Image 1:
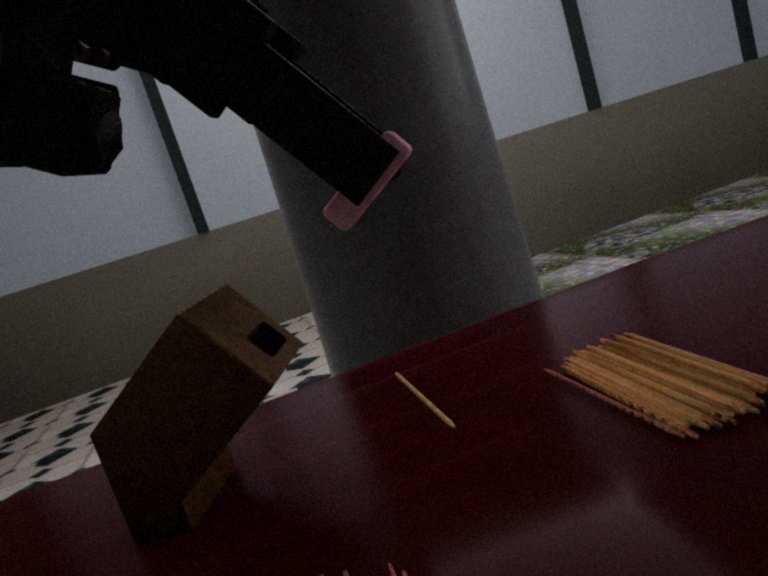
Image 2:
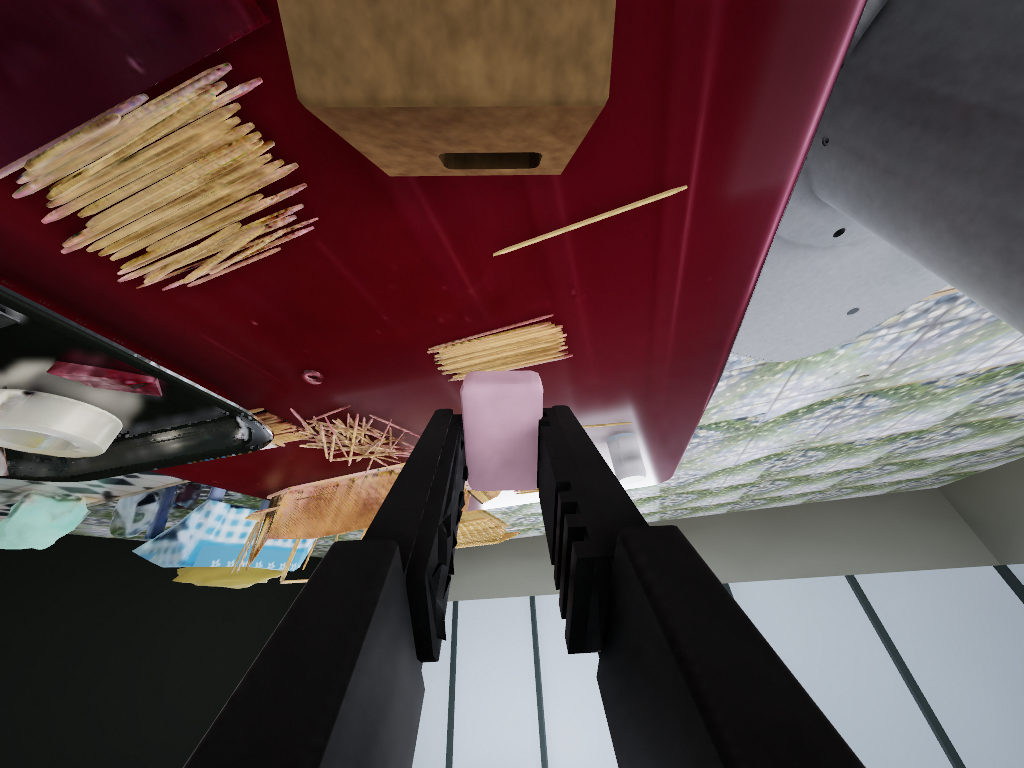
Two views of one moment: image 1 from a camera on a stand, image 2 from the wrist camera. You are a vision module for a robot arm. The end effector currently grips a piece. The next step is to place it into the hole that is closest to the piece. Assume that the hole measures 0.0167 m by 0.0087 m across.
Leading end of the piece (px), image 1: (336, 220)
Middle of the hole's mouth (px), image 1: (267, 338)
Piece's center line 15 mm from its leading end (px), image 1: (373, 174)
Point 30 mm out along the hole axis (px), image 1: (334, 251)
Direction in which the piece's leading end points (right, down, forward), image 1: [-0.63, 0.74, 0.22]
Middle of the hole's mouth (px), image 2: (491, 161)
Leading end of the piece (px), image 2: (501, 375)
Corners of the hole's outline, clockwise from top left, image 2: (436, 153), (543, 152), (537, 168), (445, 169)
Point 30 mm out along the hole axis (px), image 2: (497, 337)
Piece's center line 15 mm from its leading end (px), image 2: (503, 440)
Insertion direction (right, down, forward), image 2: [-0.02, -0.93, -0.36]
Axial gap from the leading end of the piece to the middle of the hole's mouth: 37 mm
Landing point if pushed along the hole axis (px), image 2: (494, 152)
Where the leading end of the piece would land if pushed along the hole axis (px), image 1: (255, 327)
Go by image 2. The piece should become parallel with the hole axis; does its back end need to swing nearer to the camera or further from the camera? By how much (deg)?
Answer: 1° nearer
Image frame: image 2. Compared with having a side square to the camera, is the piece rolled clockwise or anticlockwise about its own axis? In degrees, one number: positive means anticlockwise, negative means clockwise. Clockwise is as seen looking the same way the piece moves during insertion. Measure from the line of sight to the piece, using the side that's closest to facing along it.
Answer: 2
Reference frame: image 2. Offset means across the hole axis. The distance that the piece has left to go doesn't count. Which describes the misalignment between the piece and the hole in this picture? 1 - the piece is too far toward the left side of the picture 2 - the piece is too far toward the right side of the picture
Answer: 2
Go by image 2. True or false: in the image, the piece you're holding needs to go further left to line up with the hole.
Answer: True
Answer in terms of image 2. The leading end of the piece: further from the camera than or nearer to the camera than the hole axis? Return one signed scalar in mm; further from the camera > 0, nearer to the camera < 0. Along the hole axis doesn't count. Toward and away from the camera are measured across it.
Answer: -4
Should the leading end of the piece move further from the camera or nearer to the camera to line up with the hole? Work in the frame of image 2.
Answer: Further
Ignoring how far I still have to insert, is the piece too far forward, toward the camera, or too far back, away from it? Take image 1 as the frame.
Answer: It's too far back.
